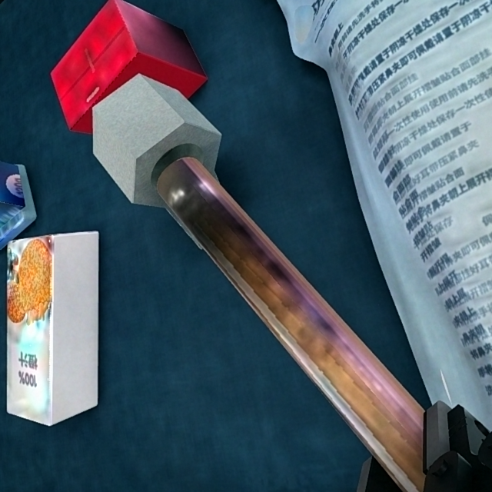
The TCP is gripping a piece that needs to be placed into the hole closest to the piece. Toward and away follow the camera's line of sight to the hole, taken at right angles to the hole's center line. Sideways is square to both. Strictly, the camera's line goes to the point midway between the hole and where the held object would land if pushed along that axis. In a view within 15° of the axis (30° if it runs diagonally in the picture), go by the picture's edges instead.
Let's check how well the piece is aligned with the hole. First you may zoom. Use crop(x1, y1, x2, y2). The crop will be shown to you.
crop(110, 120, 350, 360)
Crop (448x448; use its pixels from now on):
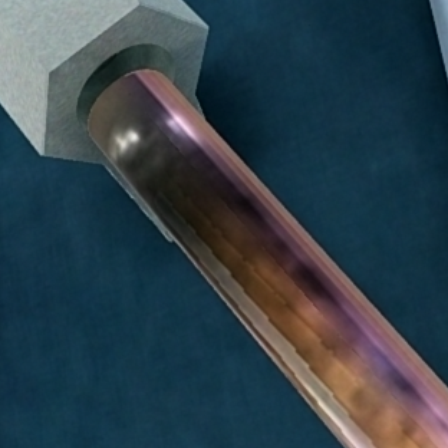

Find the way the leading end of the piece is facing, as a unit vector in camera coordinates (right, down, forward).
[-0.60, -0.69, 0.40]

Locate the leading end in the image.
(126, 104)

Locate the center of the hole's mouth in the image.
(127, 91)

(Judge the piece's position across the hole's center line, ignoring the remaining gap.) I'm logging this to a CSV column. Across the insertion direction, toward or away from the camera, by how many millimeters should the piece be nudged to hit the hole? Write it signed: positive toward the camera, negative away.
1.8

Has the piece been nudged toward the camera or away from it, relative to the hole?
Away from it

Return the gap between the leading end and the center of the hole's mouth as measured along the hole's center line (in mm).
1.5

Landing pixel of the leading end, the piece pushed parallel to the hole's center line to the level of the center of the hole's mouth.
(123, 101)

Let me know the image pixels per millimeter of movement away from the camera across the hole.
2.5

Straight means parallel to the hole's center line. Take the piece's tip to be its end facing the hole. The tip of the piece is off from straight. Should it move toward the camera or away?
away

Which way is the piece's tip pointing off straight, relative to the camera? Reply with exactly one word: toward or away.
toward

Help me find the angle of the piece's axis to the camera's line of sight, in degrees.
55

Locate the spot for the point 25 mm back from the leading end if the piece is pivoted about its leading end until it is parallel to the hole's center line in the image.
(182, 169)
